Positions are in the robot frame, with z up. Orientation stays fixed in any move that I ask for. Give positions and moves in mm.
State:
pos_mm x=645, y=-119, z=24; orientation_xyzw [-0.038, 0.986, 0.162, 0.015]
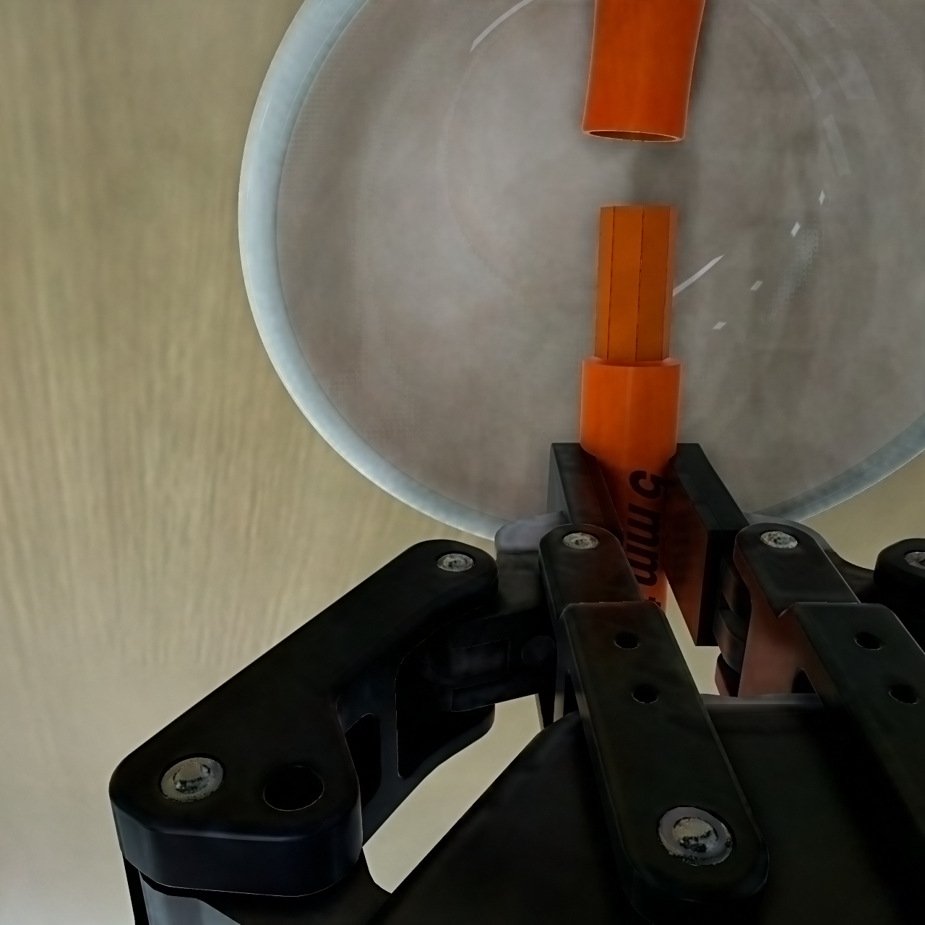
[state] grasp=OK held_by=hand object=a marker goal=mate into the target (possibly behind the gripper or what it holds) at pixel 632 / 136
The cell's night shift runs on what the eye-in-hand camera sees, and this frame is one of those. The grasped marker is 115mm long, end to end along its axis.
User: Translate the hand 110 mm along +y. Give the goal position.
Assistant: x=645, y=-9, z=24
